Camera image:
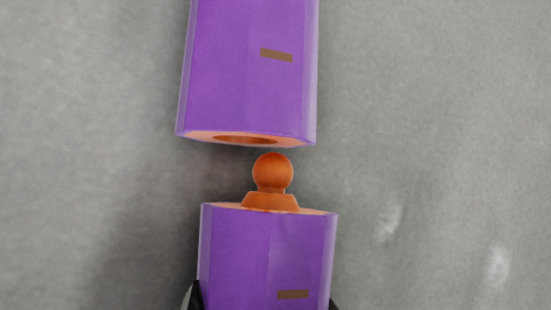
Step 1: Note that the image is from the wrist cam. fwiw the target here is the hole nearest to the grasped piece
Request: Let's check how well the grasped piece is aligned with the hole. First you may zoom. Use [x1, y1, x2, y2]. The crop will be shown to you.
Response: [130, 80, 360, 310]
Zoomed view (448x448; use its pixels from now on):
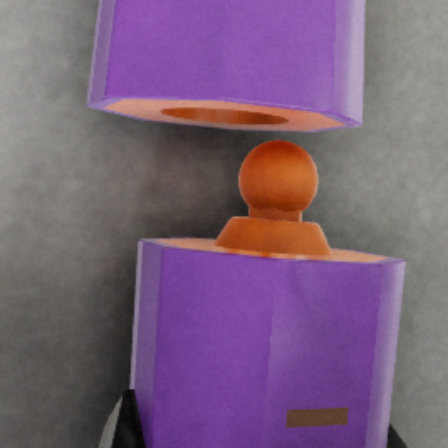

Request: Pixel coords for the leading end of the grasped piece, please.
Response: (281, 140)

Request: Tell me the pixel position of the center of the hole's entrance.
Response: (225, 115)

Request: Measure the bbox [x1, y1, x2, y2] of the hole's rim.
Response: [162, 107, 286, 123]

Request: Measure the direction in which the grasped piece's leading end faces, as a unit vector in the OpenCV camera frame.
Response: [0.08, -0.99, 0.08]

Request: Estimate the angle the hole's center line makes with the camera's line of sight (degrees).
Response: 85

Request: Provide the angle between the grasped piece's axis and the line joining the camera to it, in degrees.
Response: 85

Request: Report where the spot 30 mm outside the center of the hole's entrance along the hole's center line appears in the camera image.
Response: (207, 343)

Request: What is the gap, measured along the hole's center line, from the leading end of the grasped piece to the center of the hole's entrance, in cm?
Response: 0.24

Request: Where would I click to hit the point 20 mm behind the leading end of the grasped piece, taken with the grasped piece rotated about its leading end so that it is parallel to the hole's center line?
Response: (271, 285)

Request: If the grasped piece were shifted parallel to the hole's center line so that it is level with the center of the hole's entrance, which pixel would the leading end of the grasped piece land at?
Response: (282, 123)

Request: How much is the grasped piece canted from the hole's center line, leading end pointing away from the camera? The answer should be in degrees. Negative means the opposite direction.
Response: 1

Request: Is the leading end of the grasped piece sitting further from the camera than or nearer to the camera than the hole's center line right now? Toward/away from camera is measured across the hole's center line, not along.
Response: further

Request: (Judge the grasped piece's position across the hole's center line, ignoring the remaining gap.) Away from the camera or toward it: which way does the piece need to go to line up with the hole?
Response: toward
